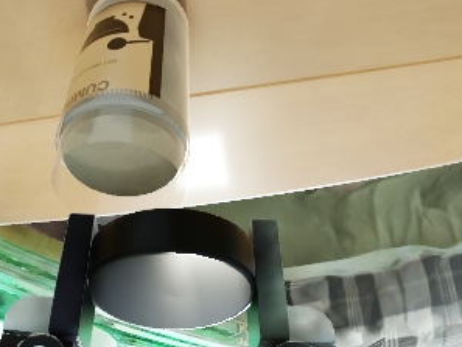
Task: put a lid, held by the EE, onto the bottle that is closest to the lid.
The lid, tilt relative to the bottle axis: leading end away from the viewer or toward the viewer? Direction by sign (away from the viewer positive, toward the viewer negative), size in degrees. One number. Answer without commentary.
1
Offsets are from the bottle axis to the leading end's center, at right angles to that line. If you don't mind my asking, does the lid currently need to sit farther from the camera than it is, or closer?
closer
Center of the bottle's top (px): [120, 159]
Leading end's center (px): [172, 257]
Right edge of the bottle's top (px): [180, 163]
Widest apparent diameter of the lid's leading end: 164 px
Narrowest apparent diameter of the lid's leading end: 88 px
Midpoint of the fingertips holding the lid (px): [172, 232]
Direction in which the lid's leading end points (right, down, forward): [-0.02, -0.64, 0.77]
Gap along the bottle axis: 32.0 mm
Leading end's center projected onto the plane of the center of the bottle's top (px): [173, 171]
